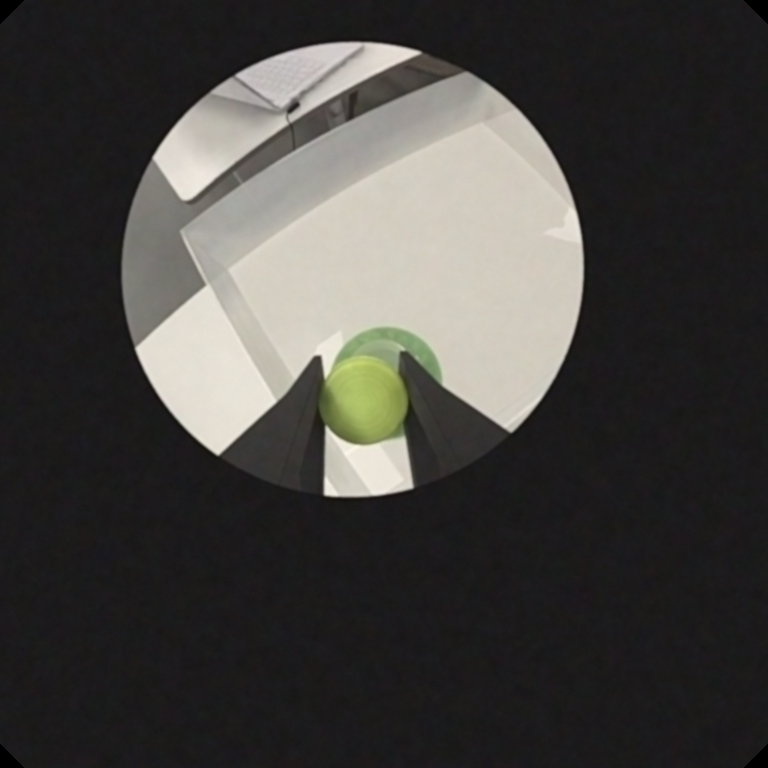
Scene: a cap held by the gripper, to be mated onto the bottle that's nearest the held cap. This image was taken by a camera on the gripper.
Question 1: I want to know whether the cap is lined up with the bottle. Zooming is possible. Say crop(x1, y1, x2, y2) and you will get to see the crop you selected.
crop(290, 290, 520, 520)
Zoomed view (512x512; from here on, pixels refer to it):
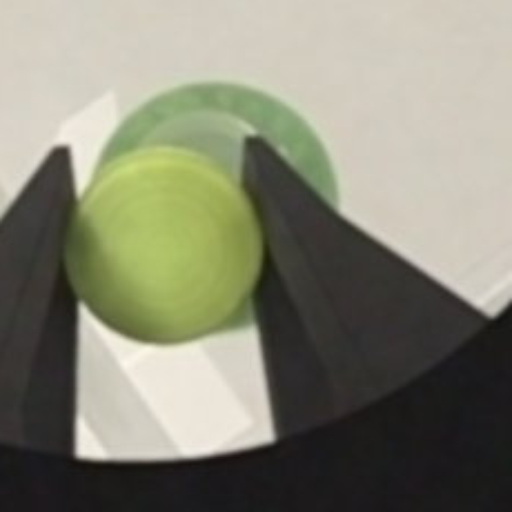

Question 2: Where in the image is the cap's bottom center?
(163, 241)

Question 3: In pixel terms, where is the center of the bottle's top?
(198, 176)

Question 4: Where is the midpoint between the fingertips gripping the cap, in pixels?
(158, 167)

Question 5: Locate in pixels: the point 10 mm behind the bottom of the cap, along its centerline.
(163, 249)

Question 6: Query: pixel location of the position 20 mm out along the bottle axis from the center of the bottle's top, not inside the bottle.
(187, 157)

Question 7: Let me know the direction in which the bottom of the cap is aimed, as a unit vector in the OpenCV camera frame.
[-0.06, -0.08, 0.99]

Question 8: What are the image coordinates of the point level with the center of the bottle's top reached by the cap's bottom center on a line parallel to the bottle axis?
(176, 249)

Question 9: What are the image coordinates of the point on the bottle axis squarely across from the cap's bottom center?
(188, 158)

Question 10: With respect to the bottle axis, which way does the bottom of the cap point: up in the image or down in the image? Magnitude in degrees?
11 degrees up

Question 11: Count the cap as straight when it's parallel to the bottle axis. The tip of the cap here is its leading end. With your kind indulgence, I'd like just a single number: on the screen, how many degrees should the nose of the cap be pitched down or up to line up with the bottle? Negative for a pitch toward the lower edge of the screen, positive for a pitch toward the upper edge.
-11°

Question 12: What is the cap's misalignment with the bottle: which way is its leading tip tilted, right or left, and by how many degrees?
Left, 8 degrees

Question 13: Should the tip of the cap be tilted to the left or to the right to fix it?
The tip should be tilted to the right.

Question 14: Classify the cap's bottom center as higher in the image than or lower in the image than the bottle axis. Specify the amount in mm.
13.5 mm lower

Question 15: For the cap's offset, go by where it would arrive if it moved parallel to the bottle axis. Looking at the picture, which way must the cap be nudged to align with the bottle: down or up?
Up
